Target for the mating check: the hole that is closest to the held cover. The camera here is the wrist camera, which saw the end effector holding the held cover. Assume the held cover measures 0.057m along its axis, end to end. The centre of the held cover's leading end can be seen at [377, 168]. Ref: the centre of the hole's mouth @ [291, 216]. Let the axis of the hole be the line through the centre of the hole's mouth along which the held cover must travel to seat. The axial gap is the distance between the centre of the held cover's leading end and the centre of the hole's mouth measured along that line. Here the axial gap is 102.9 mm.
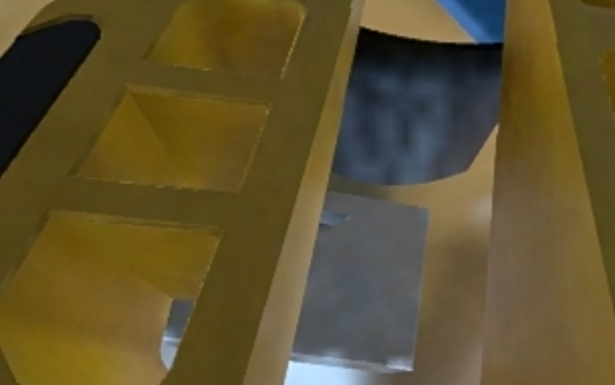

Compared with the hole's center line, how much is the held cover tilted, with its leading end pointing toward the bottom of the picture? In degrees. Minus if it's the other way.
2
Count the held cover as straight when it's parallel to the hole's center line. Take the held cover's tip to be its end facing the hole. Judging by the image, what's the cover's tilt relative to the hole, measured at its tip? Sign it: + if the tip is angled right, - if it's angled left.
9°
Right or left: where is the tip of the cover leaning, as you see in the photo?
right
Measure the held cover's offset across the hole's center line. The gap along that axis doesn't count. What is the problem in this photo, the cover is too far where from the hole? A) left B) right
B
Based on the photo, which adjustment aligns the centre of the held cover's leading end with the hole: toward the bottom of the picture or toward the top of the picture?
Up
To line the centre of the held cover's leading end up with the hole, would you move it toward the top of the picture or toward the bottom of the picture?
Up
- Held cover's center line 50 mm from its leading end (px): [408, 62]
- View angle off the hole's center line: 13°
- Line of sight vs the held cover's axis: 17°
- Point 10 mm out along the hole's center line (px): [296, 209]
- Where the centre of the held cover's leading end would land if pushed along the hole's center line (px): [297, 251]
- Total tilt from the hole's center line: 9°
